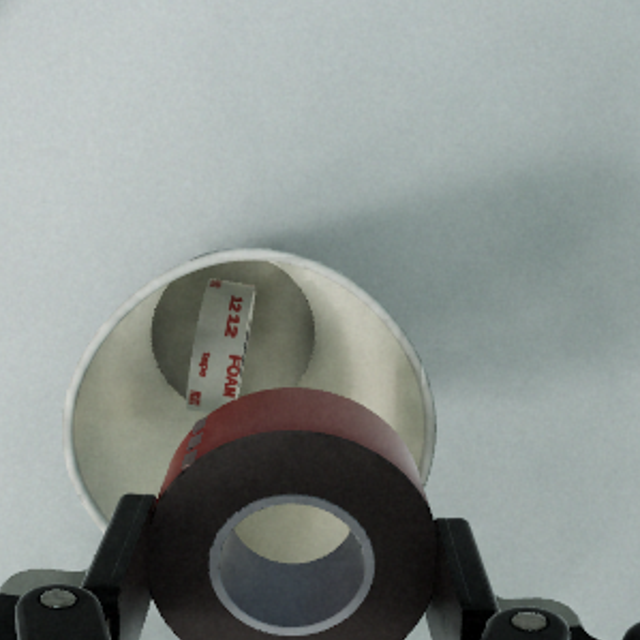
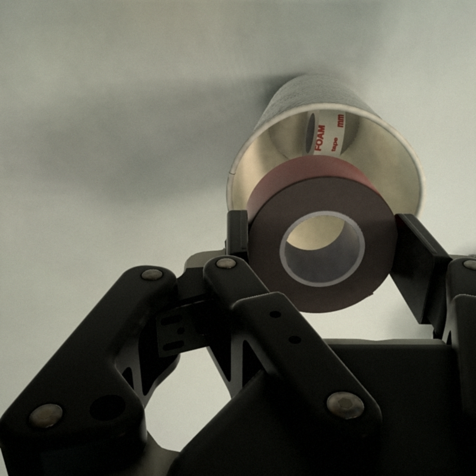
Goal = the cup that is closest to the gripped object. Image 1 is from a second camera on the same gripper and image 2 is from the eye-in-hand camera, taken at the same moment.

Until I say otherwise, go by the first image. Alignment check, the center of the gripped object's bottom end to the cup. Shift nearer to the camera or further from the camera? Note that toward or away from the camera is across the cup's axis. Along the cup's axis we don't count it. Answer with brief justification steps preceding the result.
The first image: leading end at (291, 507), cup at (251, 436)
The second image: leading end at (312, 221), cup at (323, 200)
Let g be the gap along the axis, d the offset away from the first image's camera, and s the offset to the right in the first image
s ≈ 5.0 mm
In the first image it looks 16.0 mm out along the axis: 0.3 g + 0.95 d - 0.04 s = 16.0
In the second image it looks 7.3 mm out along the axis: 0.42 g - 0.91 d + 0.05 s = 7.3
Solving: g = 31.9 mm, d = 7.0 mm
Final answer: Nearer
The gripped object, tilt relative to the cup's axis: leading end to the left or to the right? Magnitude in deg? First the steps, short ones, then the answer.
Leading end at (291, 507)
20 mm back along its center line: (290, 553)
If it were straight, that would be at (302, 547)
The difference has a component of 12.5 px to the left
At about 5.52 px/mm, that's 12.5 / 5.52 = 2.3 mm
Its tail end leans asin(2.3 / 20) = 7° that way, so its leading end points to the right
Final answer: 7° right
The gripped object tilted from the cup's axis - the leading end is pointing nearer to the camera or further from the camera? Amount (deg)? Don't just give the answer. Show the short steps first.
Leading end at (291, 507)
20 mm back along its center line: (290, 553)
If it were straight, that would be at (302, 547)
The difference has a component of 3.4 px further from the camera
At about 4.86 px/mm, that's 3.4 / 4.86 = 0.7 mm
Its tail end leans asin(0.7 / 20) = 2° that way, so its leading end points nearer to the camera
Final answer: 2° nearer
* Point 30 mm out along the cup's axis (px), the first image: (259, 479)
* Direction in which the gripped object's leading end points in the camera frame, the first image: [0.02, -0.05, 1.00]
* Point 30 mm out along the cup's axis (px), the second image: (327, 232)
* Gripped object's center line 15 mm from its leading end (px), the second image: (318, 237)
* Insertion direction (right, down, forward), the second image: [0.10, -0.48, 0.87]
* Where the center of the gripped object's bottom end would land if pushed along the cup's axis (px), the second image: (309, 188)
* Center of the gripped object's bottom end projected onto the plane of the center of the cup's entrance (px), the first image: (278, 458)
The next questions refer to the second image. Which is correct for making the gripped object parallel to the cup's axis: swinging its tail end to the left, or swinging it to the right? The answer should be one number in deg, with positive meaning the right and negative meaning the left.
-6
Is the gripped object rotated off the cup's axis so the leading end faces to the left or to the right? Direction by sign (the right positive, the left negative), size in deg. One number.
-6
